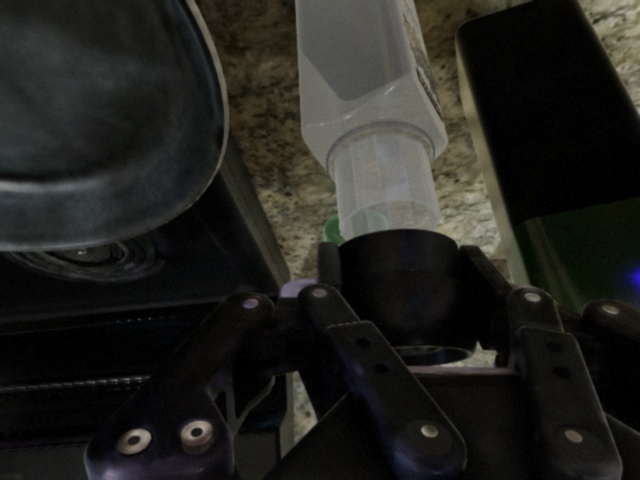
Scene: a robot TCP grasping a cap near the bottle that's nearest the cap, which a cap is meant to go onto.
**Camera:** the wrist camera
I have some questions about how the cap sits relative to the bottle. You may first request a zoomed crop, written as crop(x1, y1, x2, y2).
crop(260, 130, 520, 390)
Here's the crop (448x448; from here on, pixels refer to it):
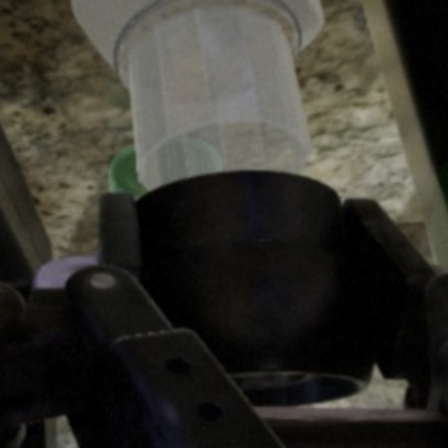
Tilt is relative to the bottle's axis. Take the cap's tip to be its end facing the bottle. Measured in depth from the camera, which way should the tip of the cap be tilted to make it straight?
Away from the camera
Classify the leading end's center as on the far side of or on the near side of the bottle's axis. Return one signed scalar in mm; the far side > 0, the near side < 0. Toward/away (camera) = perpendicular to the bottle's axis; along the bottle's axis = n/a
-4.9
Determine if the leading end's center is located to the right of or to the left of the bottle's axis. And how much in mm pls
Right, 0.4 mm
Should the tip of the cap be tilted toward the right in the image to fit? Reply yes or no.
no
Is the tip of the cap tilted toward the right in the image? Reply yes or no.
yes
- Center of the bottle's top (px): (222, 166)
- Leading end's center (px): (231, 214)
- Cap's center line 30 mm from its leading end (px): (243, 349)
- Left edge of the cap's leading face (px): (127, 223)
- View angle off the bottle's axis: 61°
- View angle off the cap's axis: 68°
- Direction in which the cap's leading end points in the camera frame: [-0.01, -0.91, 0.40]
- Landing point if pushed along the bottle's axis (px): (222, 155)
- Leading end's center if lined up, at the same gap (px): (231, 224)
